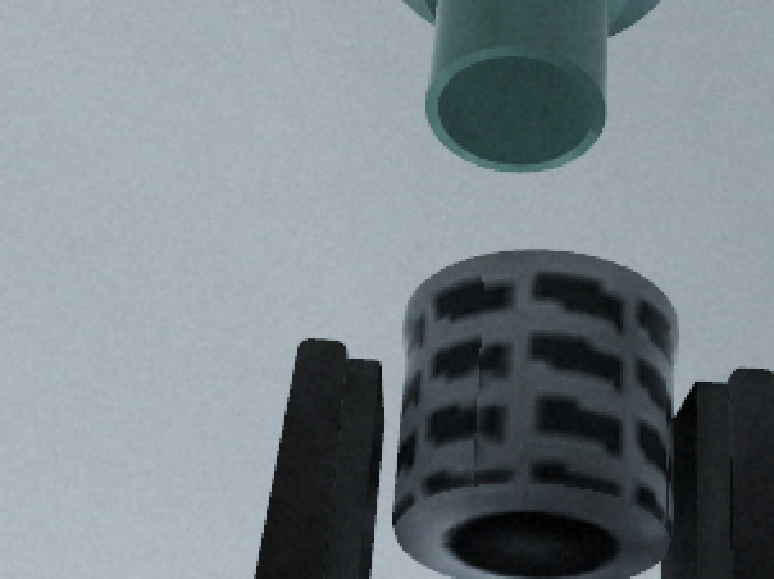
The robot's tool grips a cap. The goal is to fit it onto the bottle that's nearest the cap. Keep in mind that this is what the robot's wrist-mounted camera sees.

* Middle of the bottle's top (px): (515, 113)
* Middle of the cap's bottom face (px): (540, 329)
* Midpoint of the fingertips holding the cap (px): (531, 400)
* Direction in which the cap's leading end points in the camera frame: [0.05, -0.85, 0.52]
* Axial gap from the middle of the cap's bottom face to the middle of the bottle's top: 27.2 mm
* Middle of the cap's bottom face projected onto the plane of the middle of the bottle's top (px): (550, 125)
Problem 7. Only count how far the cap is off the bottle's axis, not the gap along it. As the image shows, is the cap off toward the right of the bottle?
Yes
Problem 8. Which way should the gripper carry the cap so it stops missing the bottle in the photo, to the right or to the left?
It should carry it to the left.
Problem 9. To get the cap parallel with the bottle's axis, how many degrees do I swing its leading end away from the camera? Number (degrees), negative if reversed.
1
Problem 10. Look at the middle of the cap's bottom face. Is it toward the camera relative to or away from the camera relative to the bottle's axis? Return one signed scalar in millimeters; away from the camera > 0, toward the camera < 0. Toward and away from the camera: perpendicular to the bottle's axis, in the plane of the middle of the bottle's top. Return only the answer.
1.6
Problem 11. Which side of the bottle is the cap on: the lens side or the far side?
the far side
